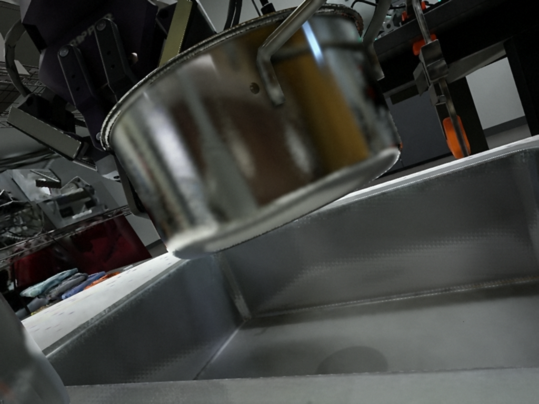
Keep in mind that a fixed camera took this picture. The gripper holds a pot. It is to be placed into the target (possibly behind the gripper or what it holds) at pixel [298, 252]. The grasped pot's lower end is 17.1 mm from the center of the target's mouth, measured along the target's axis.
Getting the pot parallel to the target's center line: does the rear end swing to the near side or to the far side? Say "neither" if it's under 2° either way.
Near side
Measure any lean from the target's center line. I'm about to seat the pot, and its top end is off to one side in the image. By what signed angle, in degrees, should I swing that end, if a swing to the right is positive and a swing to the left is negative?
3°
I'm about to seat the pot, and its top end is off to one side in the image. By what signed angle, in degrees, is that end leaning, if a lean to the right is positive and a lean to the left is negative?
-3°
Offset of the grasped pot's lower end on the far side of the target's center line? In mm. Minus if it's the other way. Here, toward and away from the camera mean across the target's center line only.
10.3
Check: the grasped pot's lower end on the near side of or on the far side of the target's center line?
Far side
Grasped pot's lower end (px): (289, 213)
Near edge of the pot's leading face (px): (294, 223)
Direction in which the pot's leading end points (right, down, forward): [0.42, 0.91, 0.01]
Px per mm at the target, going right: 2.2
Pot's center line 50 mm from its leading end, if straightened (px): (250, 116)
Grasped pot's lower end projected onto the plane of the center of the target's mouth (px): (302, 244)
